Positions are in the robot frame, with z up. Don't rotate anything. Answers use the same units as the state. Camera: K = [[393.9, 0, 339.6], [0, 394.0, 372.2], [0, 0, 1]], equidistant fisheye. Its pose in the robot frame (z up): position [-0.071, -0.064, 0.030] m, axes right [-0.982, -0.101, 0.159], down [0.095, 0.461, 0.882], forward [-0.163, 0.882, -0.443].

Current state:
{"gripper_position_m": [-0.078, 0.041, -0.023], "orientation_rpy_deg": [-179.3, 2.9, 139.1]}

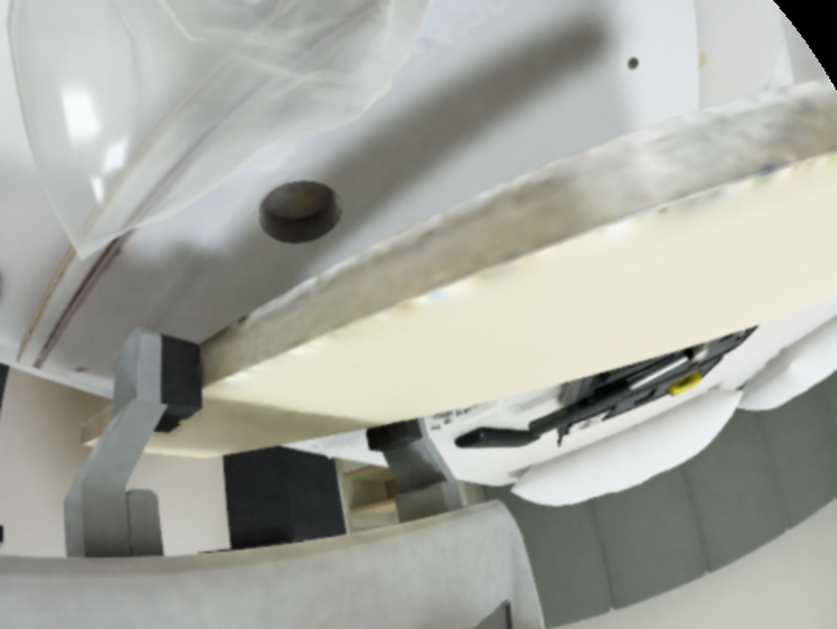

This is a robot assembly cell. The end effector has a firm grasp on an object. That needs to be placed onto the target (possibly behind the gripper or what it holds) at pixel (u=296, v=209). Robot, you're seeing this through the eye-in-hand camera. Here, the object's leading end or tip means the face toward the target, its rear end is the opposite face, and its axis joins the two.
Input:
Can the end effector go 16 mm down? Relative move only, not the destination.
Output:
[0.000, 0.000, -0.016]
